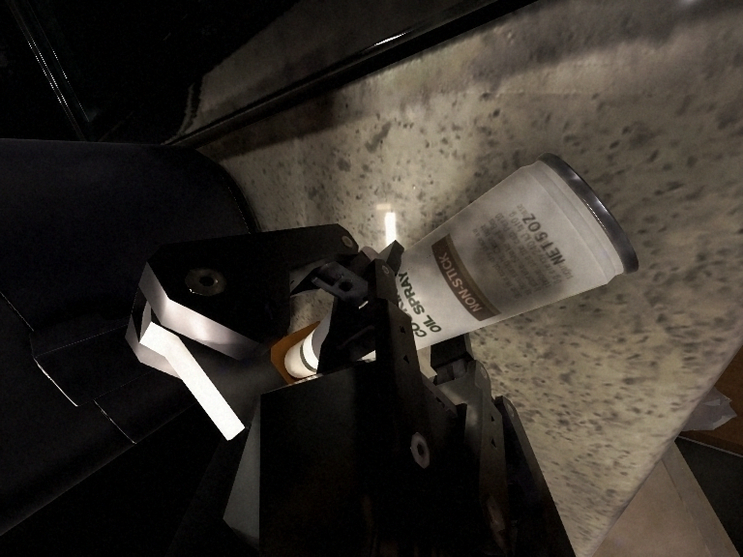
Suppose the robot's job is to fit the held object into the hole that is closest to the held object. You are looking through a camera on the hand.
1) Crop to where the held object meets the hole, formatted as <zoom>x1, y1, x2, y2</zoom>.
<zoom>240, 320, 340, 420</zoom>
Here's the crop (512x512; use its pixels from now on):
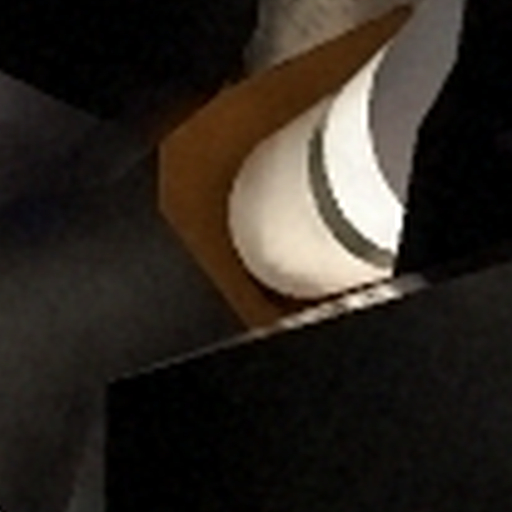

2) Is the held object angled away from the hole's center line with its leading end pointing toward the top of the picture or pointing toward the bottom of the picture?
Down

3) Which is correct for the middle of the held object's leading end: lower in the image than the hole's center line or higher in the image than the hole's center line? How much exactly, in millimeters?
2.3 mm higher

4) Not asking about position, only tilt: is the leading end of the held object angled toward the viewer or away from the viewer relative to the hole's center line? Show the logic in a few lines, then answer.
Leading end at [302, 213]
30 mm back along its center line: [382, 171]
If it were straight, that would be at [376, 181]
The difference has a component of 9.4 px away from the viewer
At about 5.4 px/mm, that's 9.4 / 5.4 = 1.7 mm
Its rear end leans asin(1.7 / 30) = 3° that way, so its leading end points toward the viewer
Final answer: Toward

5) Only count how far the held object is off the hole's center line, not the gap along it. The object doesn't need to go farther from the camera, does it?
Yes, it does.

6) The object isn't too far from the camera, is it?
No, it isn't.

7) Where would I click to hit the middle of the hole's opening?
[327, 216]

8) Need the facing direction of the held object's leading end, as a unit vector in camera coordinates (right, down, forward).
[-0.66, 0.47, 0.59]

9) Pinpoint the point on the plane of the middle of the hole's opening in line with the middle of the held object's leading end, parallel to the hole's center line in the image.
[297, 215]

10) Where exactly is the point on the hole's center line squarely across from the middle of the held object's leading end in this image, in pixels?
[332, 214]
